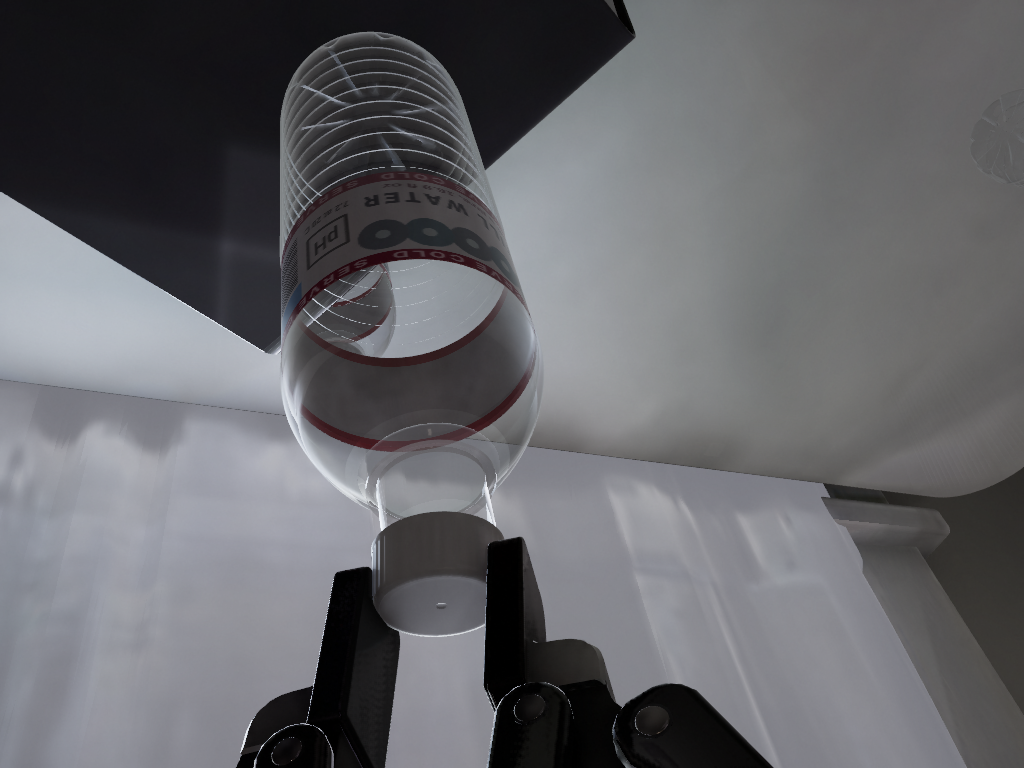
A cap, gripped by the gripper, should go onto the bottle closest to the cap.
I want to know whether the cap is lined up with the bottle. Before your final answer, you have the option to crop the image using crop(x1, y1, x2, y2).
crop(270, 400, 540, 670)
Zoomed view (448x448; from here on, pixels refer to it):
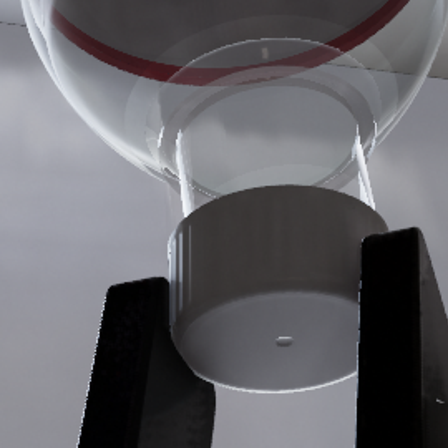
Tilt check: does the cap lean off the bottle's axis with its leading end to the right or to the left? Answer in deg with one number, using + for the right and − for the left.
5
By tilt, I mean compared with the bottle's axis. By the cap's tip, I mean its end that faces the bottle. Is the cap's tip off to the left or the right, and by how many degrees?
The right, 5°
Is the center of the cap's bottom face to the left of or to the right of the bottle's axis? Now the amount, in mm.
0.6 mm left
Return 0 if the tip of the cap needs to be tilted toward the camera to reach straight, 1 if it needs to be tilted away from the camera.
1
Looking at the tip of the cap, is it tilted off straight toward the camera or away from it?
Toward
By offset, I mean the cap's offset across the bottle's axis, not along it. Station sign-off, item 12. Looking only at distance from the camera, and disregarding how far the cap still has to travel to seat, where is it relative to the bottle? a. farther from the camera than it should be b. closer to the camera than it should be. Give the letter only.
a
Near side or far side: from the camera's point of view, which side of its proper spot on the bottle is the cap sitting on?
Far side
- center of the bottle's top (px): (269, 149)
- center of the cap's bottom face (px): (279, 248)
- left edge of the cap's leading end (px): (168, 259)
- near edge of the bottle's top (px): (257, 74)
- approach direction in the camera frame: [-0.18, -0.67, 0.72]
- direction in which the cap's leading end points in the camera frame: [-0.10, -0.73, 0.67]
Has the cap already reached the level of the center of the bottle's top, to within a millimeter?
no
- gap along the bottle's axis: 15.6 mm
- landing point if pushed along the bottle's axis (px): (265, 153)
